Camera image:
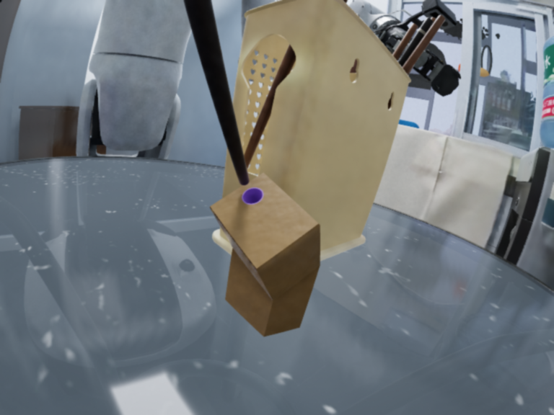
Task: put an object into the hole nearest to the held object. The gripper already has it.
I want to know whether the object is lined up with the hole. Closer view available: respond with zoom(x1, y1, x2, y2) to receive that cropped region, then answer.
zoom(180, 110, 280, 210)
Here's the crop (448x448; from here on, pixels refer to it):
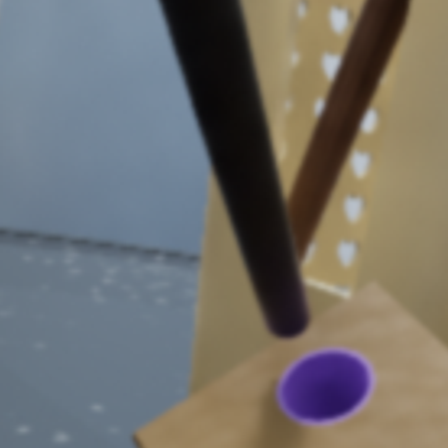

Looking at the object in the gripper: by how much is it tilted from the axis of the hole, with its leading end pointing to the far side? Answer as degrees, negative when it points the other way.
8

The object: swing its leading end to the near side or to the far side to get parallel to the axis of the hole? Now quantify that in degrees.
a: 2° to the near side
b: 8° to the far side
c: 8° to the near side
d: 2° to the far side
c

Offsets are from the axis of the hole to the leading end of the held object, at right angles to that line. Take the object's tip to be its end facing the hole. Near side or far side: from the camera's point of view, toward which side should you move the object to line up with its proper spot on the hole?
Near side

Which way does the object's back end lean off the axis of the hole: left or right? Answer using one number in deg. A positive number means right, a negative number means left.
2

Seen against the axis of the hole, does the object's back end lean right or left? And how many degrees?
right, 2°

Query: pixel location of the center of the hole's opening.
[325, 385]

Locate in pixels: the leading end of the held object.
[289, 324]

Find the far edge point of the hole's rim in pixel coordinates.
[315, 354]

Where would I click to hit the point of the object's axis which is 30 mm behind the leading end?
[205, 17]

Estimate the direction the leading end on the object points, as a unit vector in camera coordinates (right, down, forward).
[0.06, 0.51, 0.86]

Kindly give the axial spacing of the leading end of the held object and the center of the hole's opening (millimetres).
2.7 mm

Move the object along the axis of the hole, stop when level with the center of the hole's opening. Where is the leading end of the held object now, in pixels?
[297, 348]
